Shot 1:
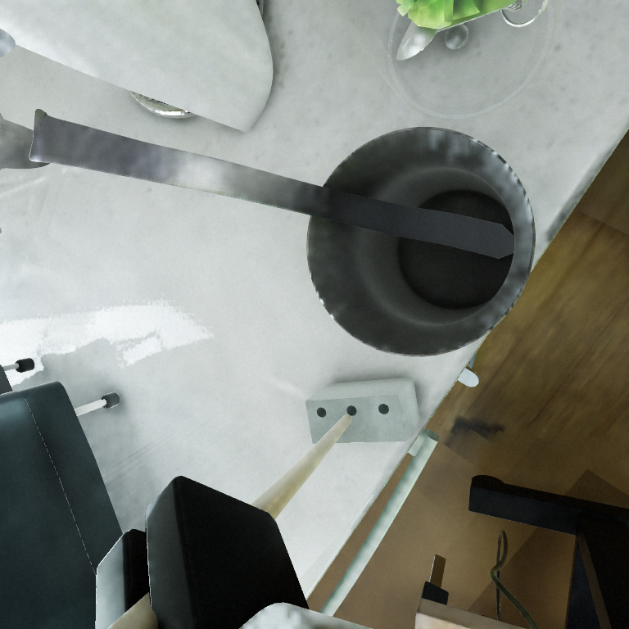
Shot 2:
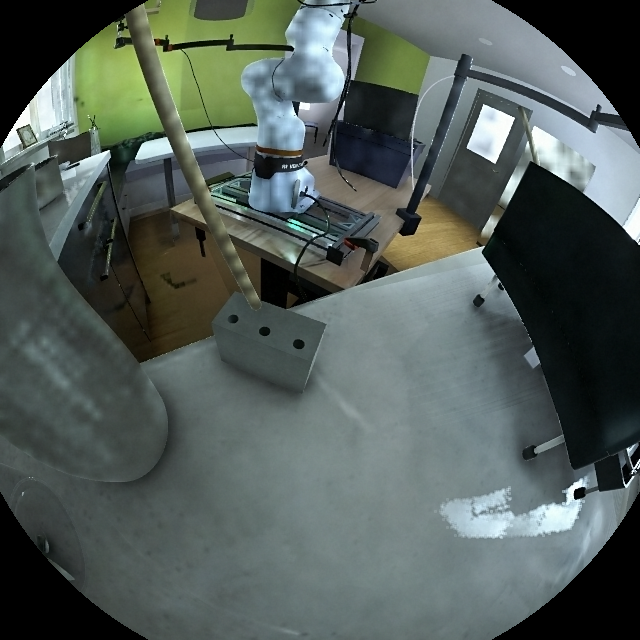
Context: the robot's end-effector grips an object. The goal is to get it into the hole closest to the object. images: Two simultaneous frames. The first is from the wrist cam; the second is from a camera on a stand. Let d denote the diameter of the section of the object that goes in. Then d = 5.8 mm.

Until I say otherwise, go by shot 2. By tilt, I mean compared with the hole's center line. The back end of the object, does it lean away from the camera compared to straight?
No
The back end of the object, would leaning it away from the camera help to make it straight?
Yes
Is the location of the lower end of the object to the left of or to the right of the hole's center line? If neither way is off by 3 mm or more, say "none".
left
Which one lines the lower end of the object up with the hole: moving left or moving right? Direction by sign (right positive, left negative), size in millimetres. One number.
4
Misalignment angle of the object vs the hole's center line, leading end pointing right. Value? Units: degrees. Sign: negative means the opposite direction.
18
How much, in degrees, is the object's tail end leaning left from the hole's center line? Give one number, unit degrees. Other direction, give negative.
18
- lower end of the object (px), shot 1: (347, 419)
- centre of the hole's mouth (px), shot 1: (351, 410)
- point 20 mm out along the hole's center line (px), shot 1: (341, 420)
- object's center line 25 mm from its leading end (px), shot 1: (342, 424)
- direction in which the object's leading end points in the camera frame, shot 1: [0.17, 0.11, 0.98]
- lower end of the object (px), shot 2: (257, 307)
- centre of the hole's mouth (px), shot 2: (264, 331)
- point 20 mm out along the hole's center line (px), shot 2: (264, 308)
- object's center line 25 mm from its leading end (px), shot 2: (240, 274)
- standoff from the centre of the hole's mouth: 20 mm
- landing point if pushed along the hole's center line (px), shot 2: (257, 330)
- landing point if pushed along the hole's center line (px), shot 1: (357, 409)
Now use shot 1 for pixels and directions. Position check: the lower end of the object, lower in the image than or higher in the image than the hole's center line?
higher
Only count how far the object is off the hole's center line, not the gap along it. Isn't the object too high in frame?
Yes
